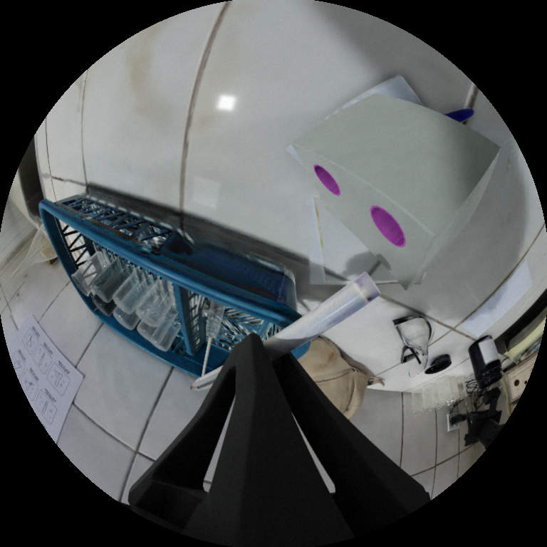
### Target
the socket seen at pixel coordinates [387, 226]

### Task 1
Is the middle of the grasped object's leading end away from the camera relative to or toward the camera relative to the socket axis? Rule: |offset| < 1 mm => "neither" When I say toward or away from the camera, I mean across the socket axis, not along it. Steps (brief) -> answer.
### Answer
Leading end at [373, 282], socket at [387, 226]
Gap along the axis ≈ 12.0 mm
Pushed straight in, it lands at [403, 256]
Its miss has a component of 6.4 px away from the camera
Scale that way ≈ 1.32 px/mm
Offset = 6.4 / 1.32 = 4.8 mm
Answer: Away

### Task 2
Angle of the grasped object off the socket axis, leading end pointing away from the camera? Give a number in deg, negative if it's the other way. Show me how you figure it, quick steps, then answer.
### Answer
Leading end at [373, 282]
50 mm back along its center line: [258, 356]
If it were straight, that would be at [242, 372]
The difference has a component of 18.7 px away from the camera
At about 1.48 px/mm, that's 18.7 / 1.48 = 12.6 mm
Its rear end leans asin(12.6 / 50) = 15° that way, so its leading end points toward the camera
Answer: -15
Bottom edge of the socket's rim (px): [402, 244]
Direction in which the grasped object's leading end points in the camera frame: [0.66, -0.60, -0.45]
